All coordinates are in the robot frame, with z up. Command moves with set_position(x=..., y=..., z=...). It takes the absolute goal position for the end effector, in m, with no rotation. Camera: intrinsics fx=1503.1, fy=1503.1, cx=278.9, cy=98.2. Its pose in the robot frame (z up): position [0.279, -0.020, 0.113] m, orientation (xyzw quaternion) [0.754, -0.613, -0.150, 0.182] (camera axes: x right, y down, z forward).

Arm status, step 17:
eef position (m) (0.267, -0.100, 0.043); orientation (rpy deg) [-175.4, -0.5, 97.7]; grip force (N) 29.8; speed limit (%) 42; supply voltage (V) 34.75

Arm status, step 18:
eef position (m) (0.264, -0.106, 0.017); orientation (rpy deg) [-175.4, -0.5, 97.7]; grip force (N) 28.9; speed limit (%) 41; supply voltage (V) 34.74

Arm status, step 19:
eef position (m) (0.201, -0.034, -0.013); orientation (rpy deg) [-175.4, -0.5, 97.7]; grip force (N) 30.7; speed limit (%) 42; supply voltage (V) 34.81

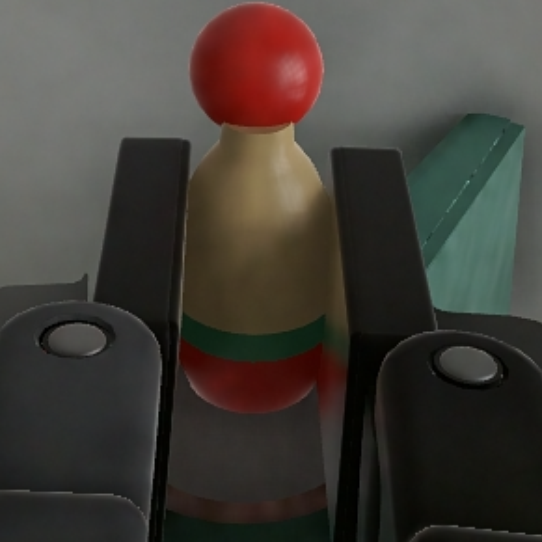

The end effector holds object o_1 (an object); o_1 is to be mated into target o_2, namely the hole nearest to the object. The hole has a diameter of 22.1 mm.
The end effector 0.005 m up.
set_position(x=0.201, y=-0.034, z=-0.008)

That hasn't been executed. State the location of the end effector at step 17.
(0.267, -0.100, 0.043)
